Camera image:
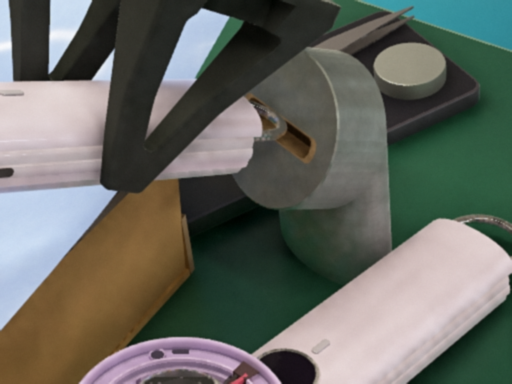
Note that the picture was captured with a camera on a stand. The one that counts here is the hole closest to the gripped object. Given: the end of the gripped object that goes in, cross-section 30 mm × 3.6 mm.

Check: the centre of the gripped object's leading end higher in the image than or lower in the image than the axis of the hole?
Higher
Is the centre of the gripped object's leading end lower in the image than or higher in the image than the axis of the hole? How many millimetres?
Higher, 4.0 mm
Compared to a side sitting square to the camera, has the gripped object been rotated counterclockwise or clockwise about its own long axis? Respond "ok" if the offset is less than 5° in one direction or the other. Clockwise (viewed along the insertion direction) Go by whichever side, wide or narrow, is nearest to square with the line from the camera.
Clockwise
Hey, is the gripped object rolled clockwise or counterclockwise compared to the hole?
Counterclockwise
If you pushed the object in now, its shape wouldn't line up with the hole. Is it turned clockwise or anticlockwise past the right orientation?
It's turned anticlockwise past it.
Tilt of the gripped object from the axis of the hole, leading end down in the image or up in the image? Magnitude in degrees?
Up, 4.0°
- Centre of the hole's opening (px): (277, 127)
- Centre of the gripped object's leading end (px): (275, 115)
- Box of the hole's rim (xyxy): [243, 95, 313, 161]
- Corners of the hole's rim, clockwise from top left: (250, 95), (313, 140), (305, 161), (243, 115)
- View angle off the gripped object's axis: 45.1°
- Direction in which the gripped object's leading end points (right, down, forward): [0.72, -0.08, 0.69]
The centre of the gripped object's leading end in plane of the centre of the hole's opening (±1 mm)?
Yes
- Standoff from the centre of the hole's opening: 0.6 mm
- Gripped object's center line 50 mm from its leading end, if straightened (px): (161, 109)
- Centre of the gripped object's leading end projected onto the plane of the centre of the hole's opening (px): (276, 115)
